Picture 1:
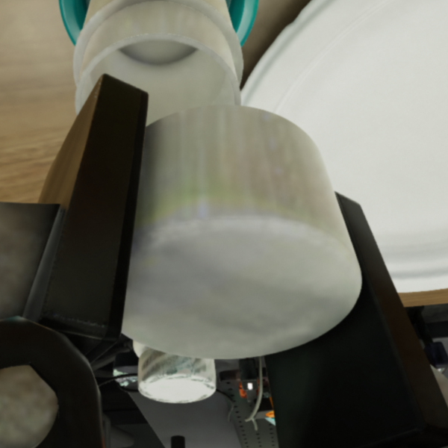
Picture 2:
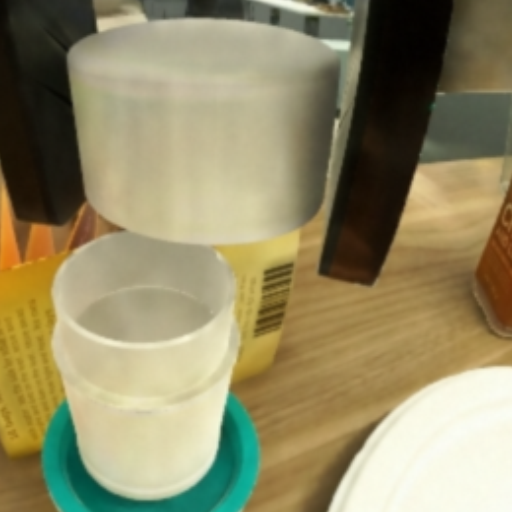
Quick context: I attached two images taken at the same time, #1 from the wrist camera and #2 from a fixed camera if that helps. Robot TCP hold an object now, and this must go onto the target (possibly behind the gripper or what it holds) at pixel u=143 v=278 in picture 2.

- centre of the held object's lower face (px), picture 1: (214, 192)
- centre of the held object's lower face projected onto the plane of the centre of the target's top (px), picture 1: (206, 120)
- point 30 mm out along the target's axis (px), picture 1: (154, 246)
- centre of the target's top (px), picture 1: (157, 111)
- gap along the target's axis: 18.0 mm
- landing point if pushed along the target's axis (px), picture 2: (201, 278)
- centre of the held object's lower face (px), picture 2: (204, 178)
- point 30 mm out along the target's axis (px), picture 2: (130, 97)
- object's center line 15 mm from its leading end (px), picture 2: (203, 73)
